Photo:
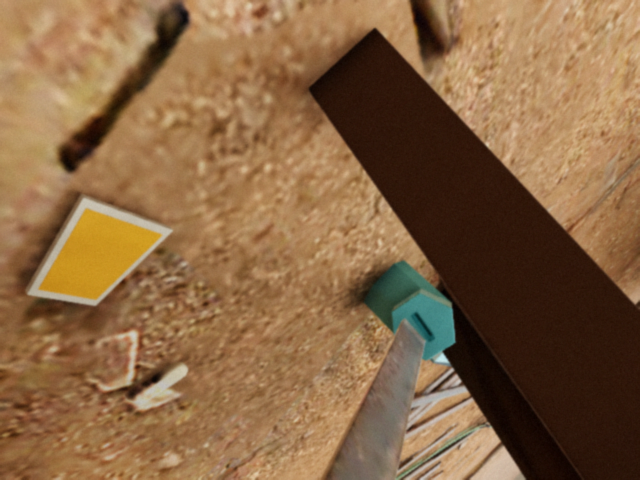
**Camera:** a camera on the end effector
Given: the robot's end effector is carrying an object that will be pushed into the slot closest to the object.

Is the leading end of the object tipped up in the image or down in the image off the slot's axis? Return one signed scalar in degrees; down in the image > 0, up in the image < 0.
0.8
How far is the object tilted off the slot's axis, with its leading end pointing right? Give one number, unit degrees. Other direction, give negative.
0.5
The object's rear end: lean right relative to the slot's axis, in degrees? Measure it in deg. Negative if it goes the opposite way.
-0.5
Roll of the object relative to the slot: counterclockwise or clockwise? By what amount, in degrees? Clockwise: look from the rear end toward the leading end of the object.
7.2 deg counterclockwise
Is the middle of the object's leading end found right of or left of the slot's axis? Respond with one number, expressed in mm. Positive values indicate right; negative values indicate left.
-5.0
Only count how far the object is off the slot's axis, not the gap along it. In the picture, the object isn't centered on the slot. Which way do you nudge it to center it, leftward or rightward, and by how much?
Rightward, 5.0 mm
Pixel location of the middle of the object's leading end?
[413, 330]
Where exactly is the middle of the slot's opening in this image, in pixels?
[422, 327]
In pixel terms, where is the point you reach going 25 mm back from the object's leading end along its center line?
[410, 339]
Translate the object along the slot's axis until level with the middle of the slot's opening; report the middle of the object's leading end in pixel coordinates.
[414, 326]
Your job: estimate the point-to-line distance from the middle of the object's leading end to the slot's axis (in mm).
5.0
